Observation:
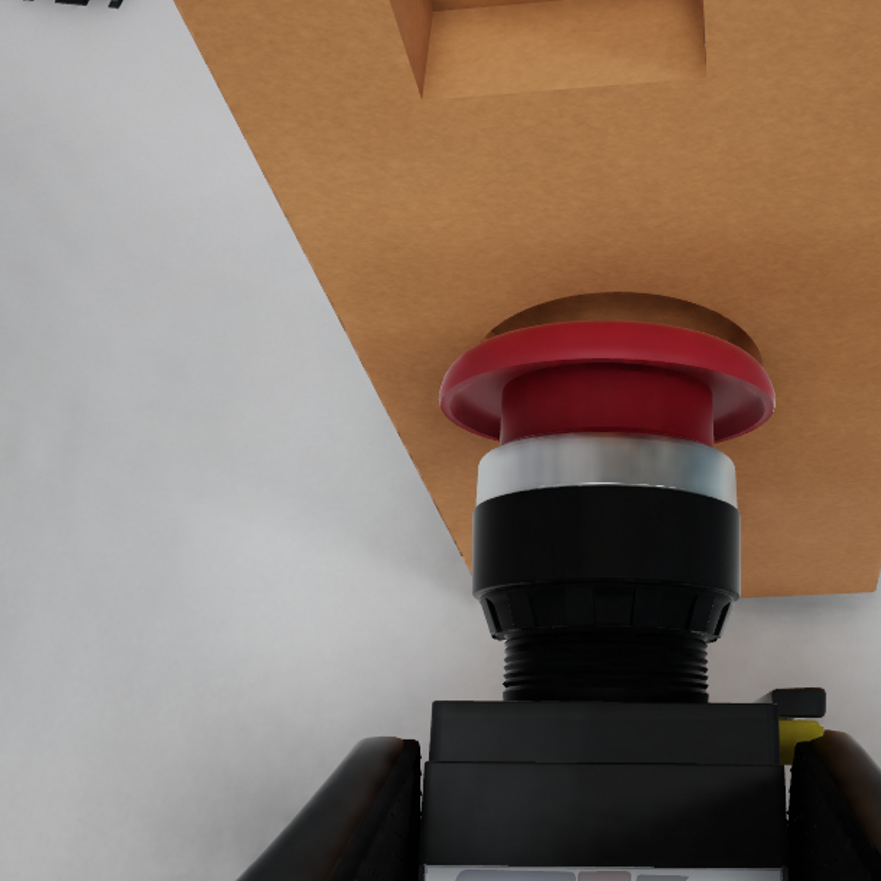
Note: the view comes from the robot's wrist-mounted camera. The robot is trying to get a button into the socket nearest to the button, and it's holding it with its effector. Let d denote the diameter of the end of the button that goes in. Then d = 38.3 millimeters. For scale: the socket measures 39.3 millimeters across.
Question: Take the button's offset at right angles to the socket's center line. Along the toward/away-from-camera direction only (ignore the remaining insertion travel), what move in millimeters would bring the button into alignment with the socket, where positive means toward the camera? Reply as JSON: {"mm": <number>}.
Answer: {"mm": -18.9}

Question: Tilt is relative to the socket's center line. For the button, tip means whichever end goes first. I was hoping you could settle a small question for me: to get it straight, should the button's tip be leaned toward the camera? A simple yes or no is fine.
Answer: No

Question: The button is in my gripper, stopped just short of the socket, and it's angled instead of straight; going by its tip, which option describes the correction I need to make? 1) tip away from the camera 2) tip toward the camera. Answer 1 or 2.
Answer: 1

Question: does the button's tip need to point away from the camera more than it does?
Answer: yes

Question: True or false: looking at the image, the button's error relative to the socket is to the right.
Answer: False

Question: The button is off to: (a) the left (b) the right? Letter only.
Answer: a
